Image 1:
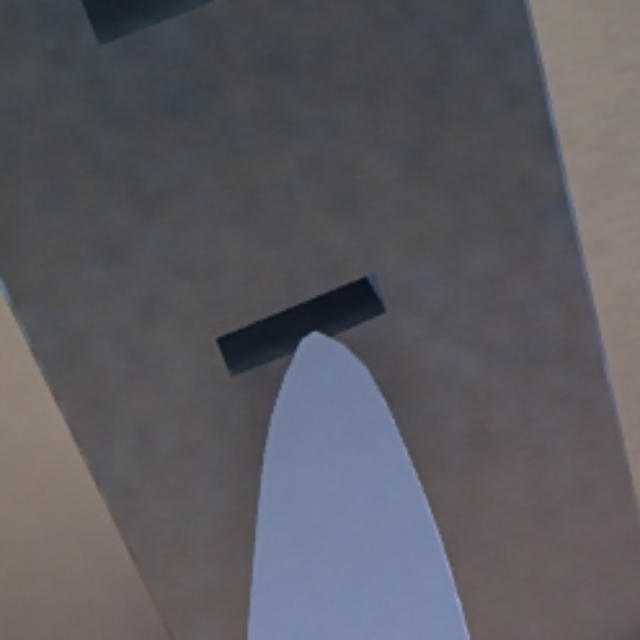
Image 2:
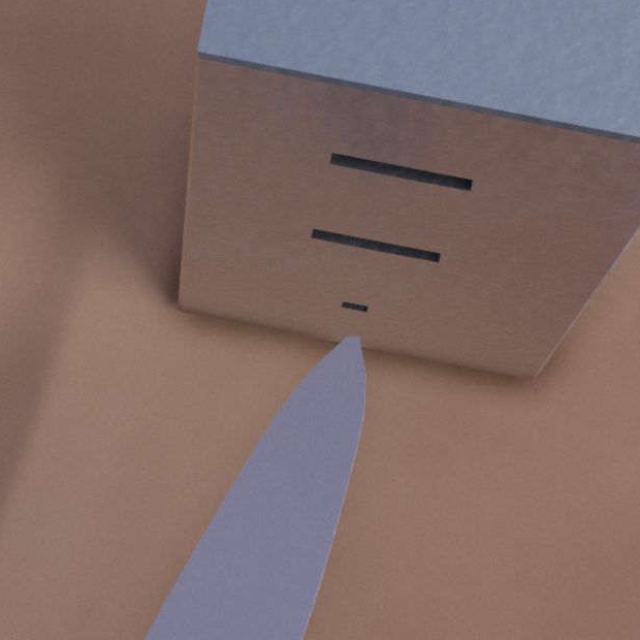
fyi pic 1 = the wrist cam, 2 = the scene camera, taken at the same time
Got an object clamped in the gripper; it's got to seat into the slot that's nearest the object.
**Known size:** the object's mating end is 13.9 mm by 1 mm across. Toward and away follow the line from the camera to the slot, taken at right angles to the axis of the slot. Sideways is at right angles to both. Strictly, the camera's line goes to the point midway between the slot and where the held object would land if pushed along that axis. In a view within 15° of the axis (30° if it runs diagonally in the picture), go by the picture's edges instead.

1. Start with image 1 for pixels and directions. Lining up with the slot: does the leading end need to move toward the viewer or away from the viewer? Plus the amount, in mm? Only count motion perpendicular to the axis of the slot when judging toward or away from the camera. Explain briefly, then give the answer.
Image 1: leading end at (312, 336), slot at (302, 326)
Image 2: leading end at (355, 336), slot at (376, 245)
Let g be the gap along the axis, d the offset away from image 1's camera, and s the offset to the right in image 1
s ≈ 0.4 mm
In image 1 it looks 1.3 mm out along the axis: 0.6 g + 0.8 d = 1.3
In image 2 it looks 12.8 mm out along the axis: 0.97 g + 0.24 d - 0.02 s = 12.8
Solving: g = 15.7 mm, d = -10.2 mm
So: away, 10.2 mm

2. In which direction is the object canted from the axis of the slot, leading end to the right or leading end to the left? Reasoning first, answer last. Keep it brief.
Leading end at (312, 336)
30 mm back along its center line: (338, 528)
If it were straight, that would be at (409, 516)
The difference has a component of 67.9 px to the left
At about 11.24 px/mm, that's 67.9 / 11.24 = 6.0 mm
Its back end leans asin(6.0 / 30) = 12° that way, so its leading end points to the right
So: right

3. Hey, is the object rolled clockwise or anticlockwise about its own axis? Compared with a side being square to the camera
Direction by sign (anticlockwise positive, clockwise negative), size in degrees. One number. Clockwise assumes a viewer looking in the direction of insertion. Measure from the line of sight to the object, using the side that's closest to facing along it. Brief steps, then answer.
Across its leading end, its midline runs from (299, 341) to (325, 330)
Square to the camera, that would run from (298, 337) to (327, 334)
So it's rolled about 19° anticlockwise
So: +19

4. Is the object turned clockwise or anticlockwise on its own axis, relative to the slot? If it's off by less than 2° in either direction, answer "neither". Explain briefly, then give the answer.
Across its leading end, its midline runs from (299, 341) to (325, 330)
Matched to the slot, that would run from (298, 339) to (326, 332)
So it's rolled about 9° anticlockwise
So: anticlockwise
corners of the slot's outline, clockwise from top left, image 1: (215, 338), (375, 272), (387, 313), (231, 378)
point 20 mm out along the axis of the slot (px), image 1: (358, 431)
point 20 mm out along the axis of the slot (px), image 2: (350, 381)
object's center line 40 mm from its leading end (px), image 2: (243, 600)
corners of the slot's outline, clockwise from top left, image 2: (313, 228), (442, 253), (438, 262), (310, 238)
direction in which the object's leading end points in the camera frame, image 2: [0.39, -0.89, 0.25]
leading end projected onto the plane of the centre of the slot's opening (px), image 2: (375, 228)
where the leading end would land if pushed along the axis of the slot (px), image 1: (269, 256)

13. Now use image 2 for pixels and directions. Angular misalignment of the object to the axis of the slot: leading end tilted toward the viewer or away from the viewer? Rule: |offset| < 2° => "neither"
away
